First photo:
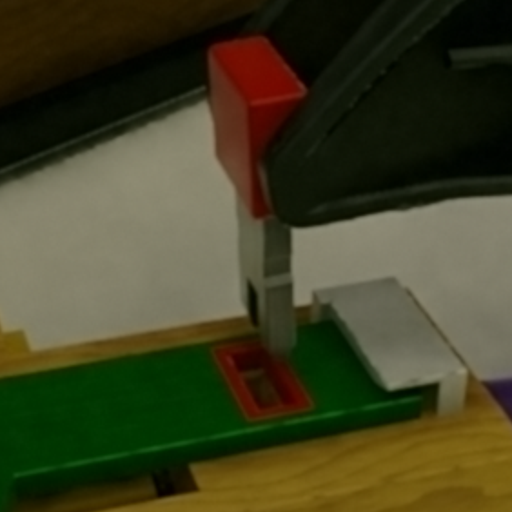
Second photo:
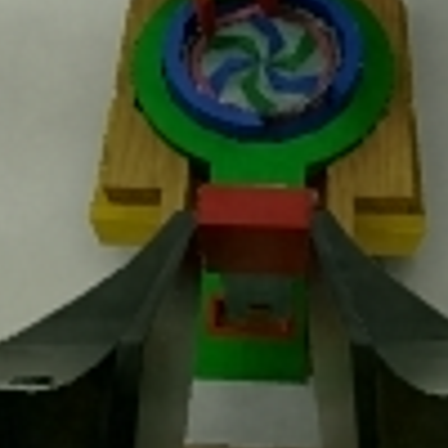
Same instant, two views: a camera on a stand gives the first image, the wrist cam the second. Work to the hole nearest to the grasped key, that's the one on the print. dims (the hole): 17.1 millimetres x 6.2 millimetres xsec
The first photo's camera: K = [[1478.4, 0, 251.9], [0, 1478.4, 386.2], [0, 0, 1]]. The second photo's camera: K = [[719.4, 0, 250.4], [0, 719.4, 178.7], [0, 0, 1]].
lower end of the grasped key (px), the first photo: [268, 340]
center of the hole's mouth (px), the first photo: [260, 377]
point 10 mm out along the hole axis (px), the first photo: [261, 330]
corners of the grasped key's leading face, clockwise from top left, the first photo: [246, 320], [264, 316], [290, 361], [271, 365]
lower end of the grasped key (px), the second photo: [259, 314]
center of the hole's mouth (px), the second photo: [251, 315]
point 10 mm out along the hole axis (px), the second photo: [251, 301]
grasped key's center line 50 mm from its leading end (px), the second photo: [254, 210]
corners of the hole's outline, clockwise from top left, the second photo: [218, 302], [285, 304], [284, 328], [216, 326]
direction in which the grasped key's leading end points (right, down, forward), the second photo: [0.03, 0.56, 0.83]
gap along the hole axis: 6.1 mm
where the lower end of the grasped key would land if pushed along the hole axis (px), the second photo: [259, 323]
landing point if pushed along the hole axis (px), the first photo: [267, 368]

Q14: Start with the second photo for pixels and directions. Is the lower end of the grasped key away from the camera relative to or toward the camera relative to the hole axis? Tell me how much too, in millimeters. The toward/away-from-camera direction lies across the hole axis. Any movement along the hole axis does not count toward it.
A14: toward, 2.1 mm

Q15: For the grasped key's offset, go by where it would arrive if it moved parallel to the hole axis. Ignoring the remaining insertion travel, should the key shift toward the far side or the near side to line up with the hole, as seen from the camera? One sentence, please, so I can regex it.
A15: It should shift toward the far side.

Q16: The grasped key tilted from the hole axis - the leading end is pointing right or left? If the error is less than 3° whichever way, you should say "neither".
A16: neither

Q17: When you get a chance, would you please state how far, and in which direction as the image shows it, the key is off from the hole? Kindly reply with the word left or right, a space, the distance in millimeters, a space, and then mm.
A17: right 2.1 mm

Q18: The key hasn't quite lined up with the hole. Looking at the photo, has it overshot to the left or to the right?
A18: It has overshot to the right.

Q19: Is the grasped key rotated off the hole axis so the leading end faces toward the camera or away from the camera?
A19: toward

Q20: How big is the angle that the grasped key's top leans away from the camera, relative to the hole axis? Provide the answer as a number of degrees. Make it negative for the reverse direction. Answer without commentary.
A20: +3
